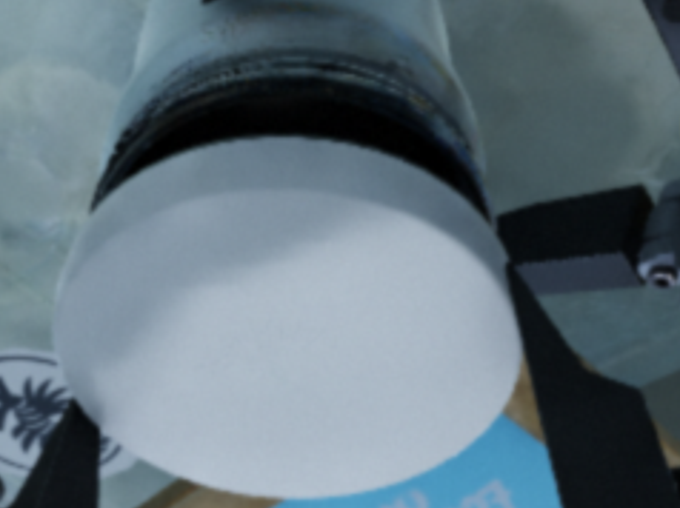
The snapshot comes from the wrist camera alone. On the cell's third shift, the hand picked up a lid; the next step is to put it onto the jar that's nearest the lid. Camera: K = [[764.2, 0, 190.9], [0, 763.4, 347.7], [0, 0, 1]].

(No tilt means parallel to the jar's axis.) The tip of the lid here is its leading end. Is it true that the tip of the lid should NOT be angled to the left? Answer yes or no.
no

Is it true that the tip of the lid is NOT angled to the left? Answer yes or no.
yes

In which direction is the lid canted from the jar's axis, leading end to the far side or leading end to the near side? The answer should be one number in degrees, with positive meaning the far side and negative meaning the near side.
-3
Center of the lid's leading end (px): (280, 328)
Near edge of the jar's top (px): (288, 86)
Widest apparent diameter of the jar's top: 408 px
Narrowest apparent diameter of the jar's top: 322 px
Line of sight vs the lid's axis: 45°
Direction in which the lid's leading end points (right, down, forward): [0.12, -0.73, 0.68]
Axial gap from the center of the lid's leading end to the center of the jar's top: 16.1 mm
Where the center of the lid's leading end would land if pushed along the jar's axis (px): (281, 278)
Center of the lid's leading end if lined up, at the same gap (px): (283, 329)
